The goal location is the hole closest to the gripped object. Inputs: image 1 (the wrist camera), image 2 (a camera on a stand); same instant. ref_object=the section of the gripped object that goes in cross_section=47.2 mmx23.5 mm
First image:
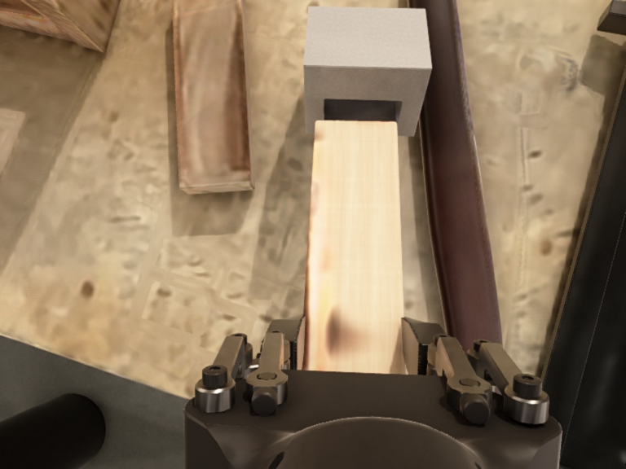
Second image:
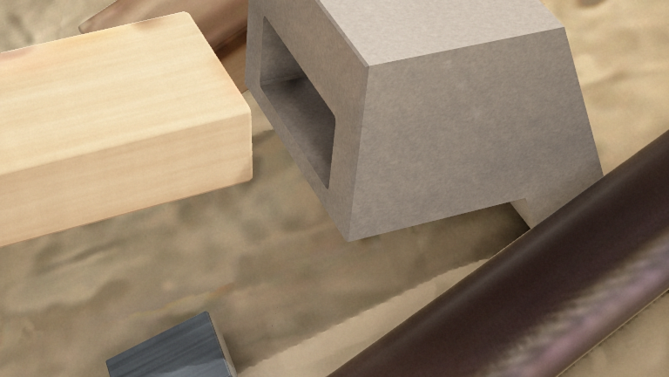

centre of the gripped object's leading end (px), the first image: [355, 133]
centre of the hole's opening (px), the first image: [361, 114]
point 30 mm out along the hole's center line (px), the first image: [361, 151]
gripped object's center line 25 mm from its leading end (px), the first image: [354, 167]
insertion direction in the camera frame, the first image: [0.05, -0.87, 0.50]
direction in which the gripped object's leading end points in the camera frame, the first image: [0.05, -0.89, 0.45]
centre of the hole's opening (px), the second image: [295, 100]
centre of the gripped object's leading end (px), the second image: [220, 93]
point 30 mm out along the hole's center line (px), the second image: [188, 122]
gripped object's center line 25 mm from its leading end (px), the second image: [128, 115]
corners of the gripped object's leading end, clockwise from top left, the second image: [188, 8], [252, 108], [254, 181], [192, 79]
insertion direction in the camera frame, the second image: [0.91, -0.21, 0.36]
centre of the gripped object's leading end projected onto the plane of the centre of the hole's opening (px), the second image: [290, 79]
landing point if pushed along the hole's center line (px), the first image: [355, 109]
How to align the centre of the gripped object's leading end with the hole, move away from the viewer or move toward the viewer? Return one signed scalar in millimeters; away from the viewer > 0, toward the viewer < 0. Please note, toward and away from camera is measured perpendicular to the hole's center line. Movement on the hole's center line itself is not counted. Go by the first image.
4.5
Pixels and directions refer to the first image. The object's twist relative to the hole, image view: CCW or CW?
CCW
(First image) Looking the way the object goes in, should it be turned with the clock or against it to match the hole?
With it
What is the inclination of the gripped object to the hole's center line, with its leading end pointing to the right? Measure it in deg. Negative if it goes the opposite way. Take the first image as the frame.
0
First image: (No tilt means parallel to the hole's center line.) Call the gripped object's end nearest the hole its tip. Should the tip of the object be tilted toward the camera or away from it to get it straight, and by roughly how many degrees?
Away from the camera, 3°
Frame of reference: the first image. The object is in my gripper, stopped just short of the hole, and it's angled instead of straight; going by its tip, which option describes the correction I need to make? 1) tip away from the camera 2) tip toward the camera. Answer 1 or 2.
1
